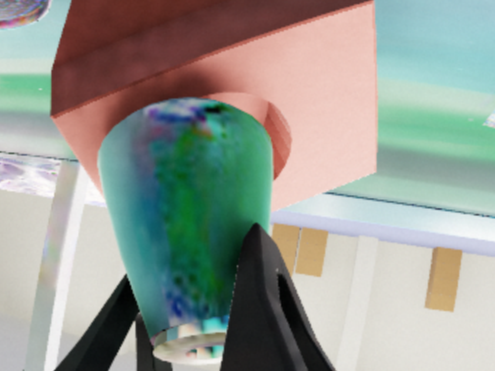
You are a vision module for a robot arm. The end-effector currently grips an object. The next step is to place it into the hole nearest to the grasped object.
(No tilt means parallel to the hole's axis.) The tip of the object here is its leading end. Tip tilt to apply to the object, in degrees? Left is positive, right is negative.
+10°

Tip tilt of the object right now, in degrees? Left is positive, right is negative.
-10°

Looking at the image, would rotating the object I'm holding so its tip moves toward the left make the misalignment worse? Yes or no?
No

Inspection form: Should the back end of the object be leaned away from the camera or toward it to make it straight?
The back end should be leaned 6° toward the camera.

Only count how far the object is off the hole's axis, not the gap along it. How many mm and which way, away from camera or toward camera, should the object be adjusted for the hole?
16.3 mm away from the camera.

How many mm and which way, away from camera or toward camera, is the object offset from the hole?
16.3 mm toward the camera.

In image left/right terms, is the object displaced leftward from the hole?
Yes

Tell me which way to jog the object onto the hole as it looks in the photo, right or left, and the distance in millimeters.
Right, 10.7 millimeters
